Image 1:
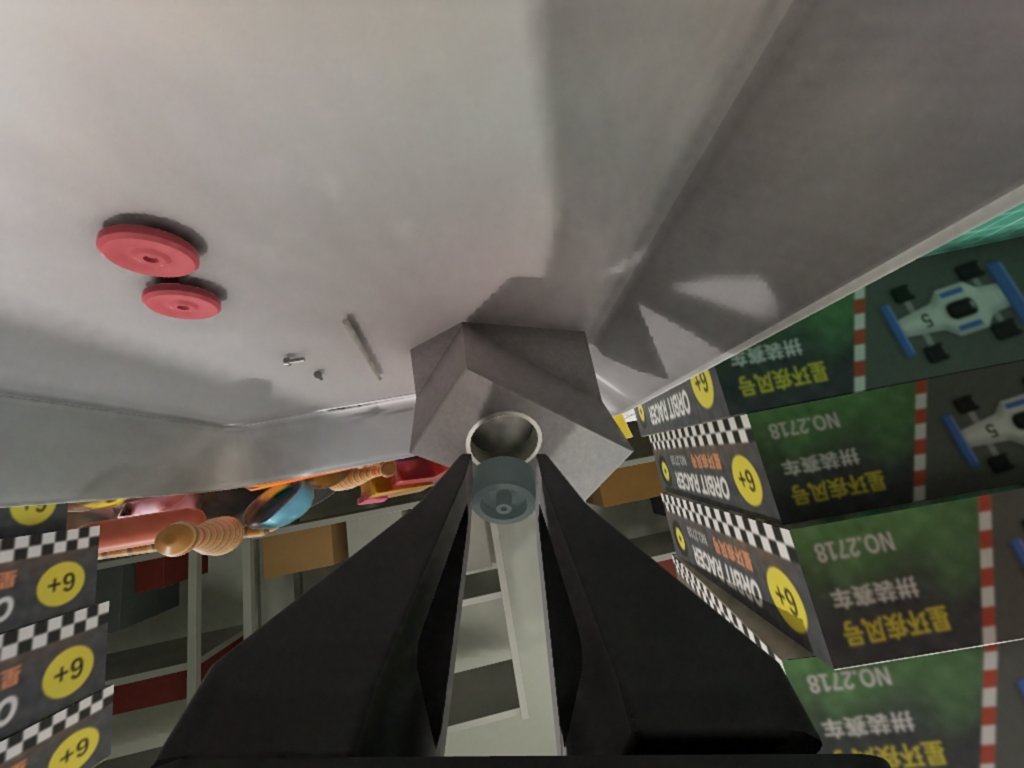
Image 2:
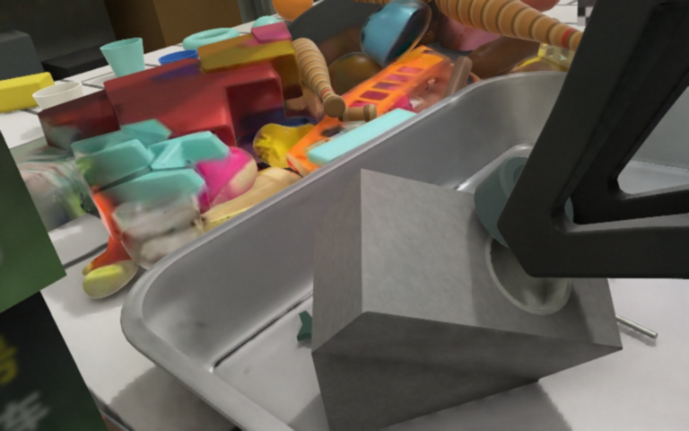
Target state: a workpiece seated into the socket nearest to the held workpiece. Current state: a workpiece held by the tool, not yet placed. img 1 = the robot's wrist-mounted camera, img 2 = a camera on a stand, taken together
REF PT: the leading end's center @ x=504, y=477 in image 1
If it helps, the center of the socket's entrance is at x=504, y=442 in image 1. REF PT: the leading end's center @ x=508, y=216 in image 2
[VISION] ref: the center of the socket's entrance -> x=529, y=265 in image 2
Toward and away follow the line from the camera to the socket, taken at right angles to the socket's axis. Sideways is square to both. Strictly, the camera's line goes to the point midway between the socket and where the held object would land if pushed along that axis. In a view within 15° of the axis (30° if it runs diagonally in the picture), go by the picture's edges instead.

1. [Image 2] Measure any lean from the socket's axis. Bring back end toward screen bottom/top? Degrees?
Toward screen bottom, 3°
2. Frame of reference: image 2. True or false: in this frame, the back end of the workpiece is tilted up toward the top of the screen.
True
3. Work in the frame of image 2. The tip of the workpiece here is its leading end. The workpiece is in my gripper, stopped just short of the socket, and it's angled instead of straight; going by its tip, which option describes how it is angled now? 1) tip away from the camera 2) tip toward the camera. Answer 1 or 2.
2
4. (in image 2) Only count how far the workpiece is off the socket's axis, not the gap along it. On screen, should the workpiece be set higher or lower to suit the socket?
lower
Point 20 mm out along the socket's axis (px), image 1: x=514, y=489
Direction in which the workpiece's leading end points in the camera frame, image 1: [-0.01, -0.57, 0.82]
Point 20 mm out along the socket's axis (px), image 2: x=587, y=229
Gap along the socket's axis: 0.3 cm
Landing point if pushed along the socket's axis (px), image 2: x=501, y=221
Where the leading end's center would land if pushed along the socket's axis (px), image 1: x=503, y=471
